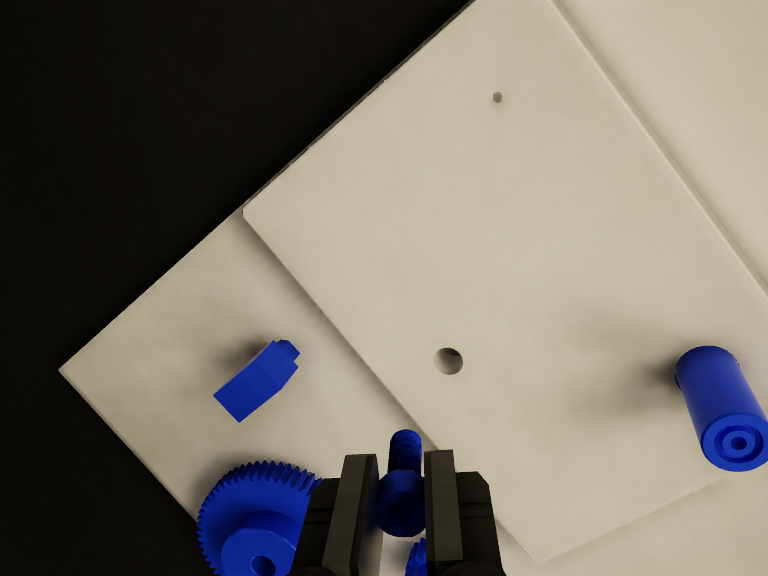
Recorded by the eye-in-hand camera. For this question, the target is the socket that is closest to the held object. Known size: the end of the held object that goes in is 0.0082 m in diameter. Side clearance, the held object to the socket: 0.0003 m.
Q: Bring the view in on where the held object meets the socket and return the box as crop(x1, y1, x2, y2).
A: crop(300, 300, 570, 570)
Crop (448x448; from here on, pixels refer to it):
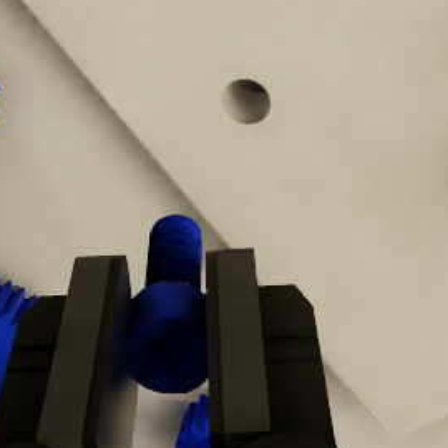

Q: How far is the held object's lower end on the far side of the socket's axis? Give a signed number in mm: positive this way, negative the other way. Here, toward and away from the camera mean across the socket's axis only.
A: 7

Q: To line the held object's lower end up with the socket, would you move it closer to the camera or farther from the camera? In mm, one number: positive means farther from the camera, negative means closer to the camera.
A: -7

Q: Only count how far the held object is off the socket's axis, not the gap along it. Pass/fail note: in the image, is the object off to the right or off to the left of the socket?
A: Off to the left

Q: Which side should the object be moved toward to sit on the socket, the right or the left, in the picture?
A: right

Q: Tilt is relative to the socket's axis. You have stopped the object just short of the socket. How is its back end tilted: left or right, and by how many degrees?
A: Right, 10°

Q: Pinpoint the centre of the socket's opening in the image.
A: (245, 102)

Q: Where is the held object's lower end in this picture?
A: (175, 236)

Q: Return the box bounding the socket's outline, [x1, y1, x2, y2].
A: [221, 79, 269, 124]

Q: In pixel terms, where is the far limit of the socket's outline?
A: (237, 122)

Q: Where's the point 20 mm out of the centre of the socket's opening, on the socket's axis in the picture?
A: (227, 153)

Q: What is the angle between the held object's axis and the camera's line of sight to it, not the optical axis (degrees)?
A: 33°

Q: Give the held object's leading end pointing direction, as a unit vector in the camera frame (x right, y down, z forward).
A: [0.06, -0.35, 0.93]

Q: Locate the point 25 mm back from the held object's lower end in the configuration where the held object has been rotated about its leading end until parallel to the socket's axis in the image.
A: (138, 336)

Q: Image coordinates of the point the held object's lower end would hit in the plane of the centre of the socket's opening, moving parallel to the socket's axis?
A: (217, 125)
